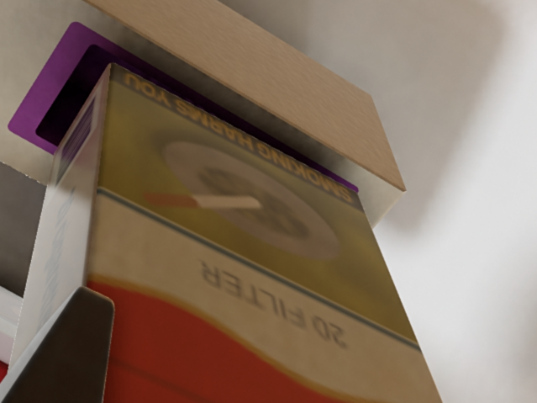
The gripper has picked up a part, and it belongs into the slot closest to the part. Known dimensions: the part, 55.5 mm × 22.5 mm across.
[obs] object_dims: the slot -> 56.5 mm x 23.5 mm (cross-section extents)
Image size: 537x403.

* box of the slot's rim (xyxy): [33, 42, 333, 263]
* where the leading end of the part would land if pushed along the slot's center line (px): (208, 154)
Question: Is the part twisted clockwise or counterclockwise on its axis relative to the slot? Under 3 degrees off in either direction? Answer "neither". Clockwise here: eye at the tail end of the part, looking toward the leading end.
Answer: neither
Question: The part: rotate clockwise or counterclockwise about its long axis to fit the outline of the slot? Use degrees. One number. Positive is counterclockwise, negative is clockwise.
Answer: -1.3
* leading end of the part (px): (208, 172)
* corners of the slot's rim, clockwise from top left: (91, 42), (333, 184), (267, 263), (33, 133)
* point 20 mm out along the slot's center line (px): (180, 214)
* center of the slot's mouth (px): (184, 159)
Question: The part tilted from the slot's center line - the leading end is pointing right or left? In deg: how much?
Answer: left, 3.7 degrees
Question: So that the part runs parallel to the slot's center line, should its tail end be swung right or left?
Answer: left
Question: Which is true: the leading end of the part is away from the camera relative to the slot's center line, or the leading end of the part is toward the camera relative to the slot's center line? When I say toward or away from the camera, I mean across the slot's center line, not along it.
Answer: toward
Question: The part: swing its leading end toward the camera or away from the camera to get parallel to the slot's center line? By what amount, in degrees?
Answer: toward, 0.8 degrees
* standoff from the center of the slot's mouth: 7.0 mm
